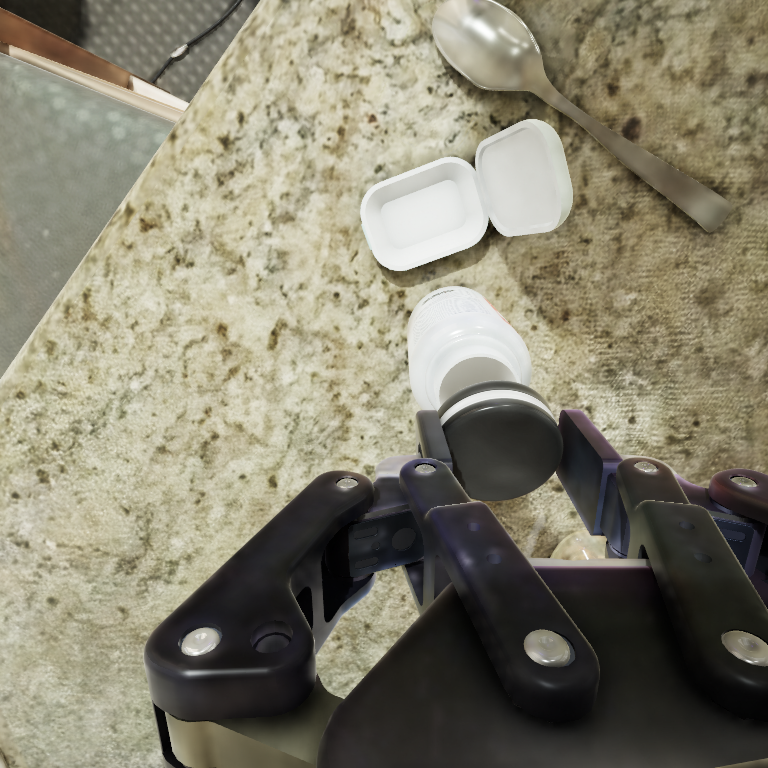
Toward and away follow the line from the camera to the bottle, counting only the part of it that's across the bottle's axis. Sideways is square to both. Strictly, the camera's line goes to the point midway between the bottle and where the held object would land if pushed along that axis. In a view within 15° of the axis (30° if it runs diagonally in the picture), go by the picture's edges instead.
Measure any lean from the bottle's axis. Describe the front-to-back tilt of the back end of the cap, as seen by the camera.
Leaning away from the camera

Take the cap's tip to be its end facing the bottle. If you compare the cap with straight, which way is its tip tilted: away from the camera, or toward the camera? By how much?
Toward the camera, 14 degrees

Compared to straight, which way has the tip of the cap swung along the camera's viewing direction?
Toward the camera

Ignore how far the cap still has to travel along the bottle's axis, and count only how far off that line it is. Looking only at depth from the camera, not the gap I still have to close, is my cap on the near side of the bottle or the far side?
It's on the far side.

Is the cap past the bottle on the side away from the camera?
Yes

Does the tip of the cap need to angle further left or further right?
Further left
